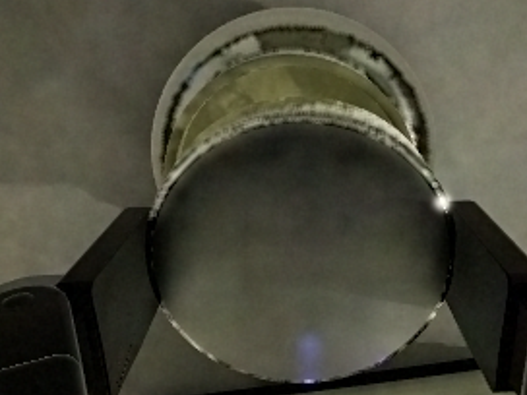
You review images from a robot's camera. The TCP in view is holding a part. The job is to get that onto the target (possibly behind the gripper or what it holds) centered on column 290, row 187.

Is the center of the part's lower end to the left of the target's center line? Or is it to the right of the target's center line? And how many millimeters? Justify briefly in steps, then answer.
Leading end at (300, 236), target at (290, 187)
Gap along the axis ≈ 10.7 mm
Pushed straight on, it lands at (301, 218)
Its miss has a component of 13.0 px to the right
Scale that way ≈ 4.14 px/mm
Offset = 13.0 / 4.14 = 3.1 mm
Answer: right, 3.1 mm

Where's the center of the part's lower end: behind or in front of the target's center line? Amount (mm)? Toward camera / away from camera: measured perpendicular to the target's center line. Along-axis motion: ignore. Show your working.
Leading end at (300, 236), target at (290, 187)
Gap along the axis ≈ 10.7 mm
Pushed straight on, it lands at (301, 218)
Its miss has a component of 30.7 px away from the viewer
Scale that way ≈ 3.89 px/mm
Offset = 30.7 / 3.89 = 7.9 mm
Answer: behind, 7.9 mm

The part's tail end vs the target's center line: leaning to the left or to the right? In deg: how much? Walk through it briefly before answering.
Leading end at (300, 236)
10 mm back along its center line: (300, 258)
If it were straight, that would be at (299, 255)
The difference has a component of 1.3 px to the right
At about 4.83 px/mm, that's 1.3 / 4.83 = 0.3 mm
Its tail end leans asin(0.3 / 10) = 2° that way, so its leading end points to the left
Answer: right, 2°

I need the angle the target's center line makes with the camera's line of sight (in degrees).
18°

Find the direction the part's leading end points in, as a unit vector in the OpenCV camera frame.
[0.00, -0.42, 0.91]

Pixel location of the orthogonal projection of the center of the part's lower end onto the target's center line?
(288, 202)
